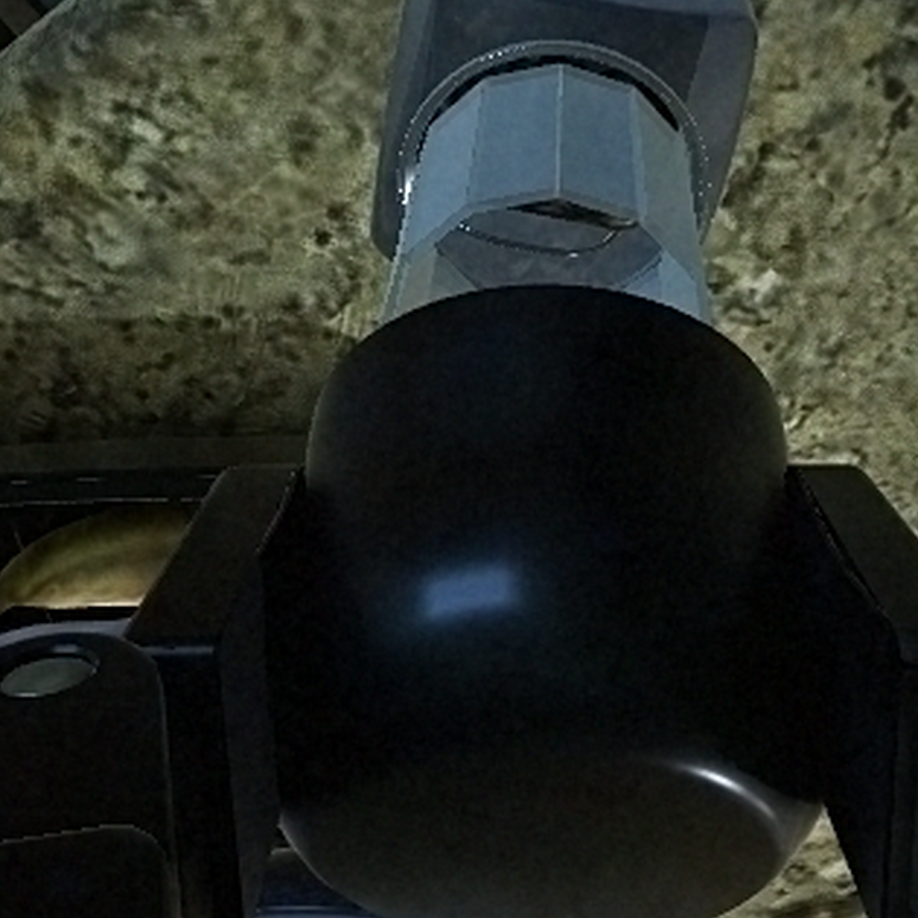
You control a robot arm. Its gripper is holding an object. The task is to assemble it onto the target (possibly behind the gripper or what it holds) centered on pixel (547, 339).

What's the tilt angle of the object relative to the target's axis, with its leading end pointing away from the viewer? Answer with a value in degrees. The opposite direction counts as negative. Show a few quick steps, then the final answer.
If it were straight, the object would be seen about 39° from end-on
It's seen about 51° from end-on
Its back end leans 51 - 39 = 12° away from the viewer, so its leading end points toward the viewer
So: -12
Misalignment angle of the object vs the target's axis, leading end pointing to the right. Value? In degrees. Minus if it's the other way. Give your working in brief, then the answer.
Leading end at (546,454)
30 mm back along its center line: (543,733)
If it were straight, that would be at (539,688)
The difference has a component of 5.5 px to the right
At about 12.23 px/mm, that's 5.5 / 12.23 = 0.4 mm
Its back end leans asin(0.4 / 30) = 1° that way, so its leading end points to the left
So: -1
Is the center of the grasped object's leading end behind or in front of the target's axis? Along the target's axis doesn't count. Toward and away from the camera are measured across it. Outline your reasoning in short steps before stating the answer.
Leading end at (546,454), target at (547,339)
Gap along the axis ≈ 30.4 mm
Pushed straight on, it lands at (551,292)
Its miss has a component of 46.8 px toward the viewer
Scale that way ≈ 7.08 px/mm
Offset = 46.8 / 7.08 = 6.6 mm
So: in front
